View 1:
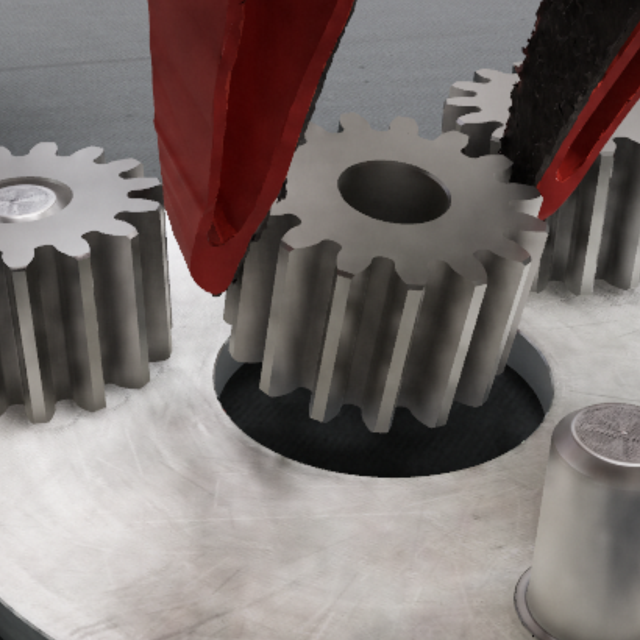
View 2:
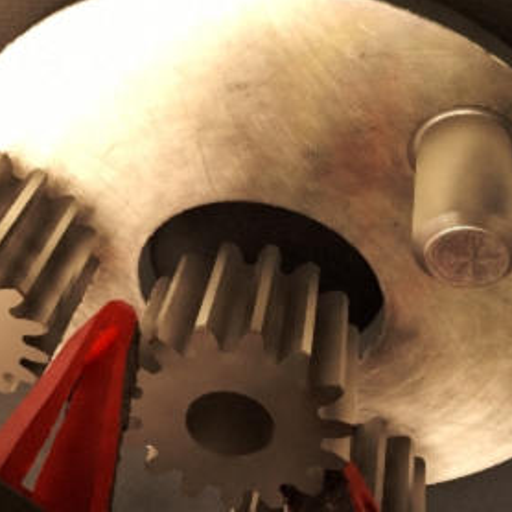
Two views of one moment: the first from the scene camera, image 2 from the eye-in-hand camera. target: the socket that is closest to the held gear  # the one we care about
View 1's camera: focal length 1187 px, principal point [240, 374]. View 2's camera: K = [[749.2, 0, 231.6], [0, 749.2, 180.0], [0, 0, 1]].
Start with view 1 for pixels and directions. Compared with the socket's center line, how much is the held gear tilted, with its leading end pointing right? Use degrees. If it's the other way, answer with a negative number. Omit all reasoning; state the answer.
-8
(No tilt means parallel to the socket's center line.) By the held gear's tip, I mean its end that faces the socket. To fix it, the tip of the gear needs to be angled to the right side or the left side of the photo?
It needs to be angled to the right side.
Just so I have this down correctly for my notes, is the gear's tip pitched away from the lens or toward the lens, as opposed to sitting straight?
Away
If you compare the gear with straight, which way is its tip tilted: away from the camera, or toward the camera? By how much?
Away from the camera, 7 degrees
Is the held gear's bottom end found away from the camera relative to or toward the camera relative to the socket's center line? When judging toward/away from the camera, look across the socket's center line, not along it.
Away
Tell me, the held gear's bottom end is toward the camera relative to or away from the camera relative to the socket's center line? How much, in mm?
Away, 1 mm
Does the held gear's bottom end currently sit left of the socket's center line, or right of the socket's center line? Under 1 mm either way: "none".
Left
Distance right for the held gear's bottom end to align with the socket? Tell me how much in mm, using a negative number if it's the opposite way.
+3
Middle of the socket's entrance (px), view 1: [381, 371]
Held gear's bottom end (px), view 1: [363, 335]
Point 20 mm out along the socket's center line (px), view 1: [386, 254]
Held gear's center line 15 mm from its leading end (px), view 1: [380, 254]
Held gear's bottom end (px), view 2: [251, 330]
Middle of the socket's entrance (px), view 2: [257, 299]
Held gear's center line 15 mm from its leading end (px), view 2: [239, 382]
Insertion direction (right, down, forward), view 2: [0.22, -0.60, 0.77]
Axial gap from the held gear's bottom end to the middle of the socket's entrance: 5 mm
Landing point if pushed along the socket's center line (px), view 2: [256, 310]
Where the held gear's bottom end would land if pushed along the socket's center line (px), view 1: [362, 365]
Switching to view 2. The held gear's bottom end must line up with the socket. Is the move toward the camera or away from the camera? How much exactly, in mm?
Toward, 3 mm
